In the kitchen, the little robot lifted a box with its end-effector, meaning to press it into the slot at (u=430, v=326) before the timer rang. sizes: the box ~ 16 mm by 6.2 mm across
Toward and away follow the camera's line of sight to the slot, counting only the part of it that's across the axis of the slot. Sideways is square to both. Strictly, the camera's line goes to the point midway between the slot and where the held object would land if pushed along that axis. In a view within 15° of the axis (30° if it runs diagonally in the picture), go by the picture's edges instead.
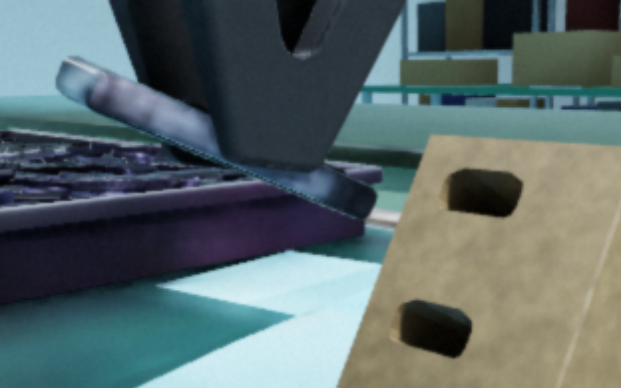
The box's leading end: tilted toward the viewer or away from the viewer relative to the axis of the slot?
toward
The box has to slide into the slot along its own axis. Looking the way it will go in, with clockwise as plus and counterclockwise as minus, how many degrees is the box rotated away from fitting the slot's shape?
+11.7°
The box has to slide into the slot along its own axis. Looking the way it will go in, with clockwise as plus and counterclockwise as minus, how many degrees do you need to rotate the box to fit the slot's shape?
-11.7°
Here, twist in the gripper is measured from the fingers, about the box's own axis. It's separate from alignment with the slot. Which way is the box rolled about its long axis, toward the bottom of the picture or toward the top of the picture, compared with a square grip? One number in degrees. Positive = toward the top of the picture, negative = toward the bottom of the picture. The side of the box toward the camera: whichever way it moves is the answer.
-12.6
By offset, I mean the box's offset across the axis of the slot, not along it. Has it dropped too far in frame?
No
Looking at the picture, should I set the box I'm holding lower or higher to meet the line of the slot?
lower
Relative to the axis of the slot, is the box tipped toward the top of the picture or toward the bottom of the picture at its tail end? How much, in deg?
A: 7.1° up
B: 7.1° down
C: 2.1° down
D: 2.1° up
B
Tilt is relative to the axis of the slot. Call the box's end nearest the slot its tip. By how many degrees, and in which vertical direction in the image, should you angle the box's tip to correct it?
7.1° down
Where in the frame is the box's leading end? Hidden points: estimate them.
(350,196)
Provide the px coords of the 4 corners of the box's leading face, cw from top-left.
(331,169), (384,192), (370,225), (319,199)
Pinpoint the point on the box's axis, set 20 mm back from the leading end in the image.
(245,151)
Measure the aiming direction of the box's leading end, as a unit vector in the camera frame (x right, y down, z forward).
[0.72, 0.23, 0.65]
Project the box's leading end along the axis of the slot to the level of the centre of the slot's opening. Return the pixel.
(451,259)
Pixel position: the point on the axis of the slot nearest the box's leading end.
(324,272)
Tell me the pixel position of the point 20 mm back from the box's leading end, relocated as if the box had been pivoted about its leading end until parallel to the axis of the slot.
(259,139)
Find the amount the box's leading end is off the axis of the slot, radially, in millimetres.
13.0
